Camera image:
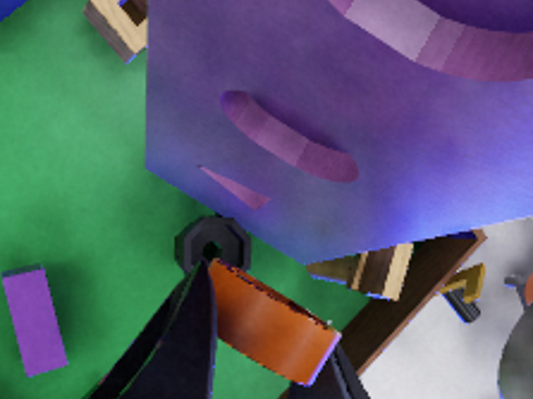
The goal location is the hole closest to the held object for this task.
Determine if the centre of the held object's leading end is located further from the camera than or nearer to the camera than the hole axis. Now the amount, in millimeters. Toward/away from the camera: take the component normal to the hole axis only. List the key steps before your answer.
Leading end at x=277, y=295, hole at x=288, y=138
Gap along the axis ≈ 30.4 mm
Pushed straight in, it lands at x=343, y=181
Its miss has a component of 8.8 px further from the camera
Scale that way ≈ 1.29 px/mm
Offset = 8.8 / 1.29 = 6.8 mm
So: 6.8 mm further
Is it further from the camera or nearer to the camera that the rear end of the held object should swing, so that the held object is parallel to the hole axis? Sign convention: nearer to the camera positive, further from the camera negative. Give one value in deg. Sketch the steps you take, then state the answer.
If it were straight, the held object would be seen about 84° from end-on
It's seen about 93° from end-on
Its rear end leans 93 - 84 = 9° further from the camera, so its leading end points nearer to the camera
So: 9
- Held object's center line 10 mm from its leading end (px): x=254, y=333
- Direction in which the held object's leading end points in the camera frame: [0.52, -0.85, -0.01]
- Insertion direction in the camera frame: [0.51, -0.85, 0.15]
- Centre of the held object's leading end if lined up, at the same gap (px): x=217, y=256
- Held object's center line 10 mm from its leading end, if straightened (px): x=255, y=334
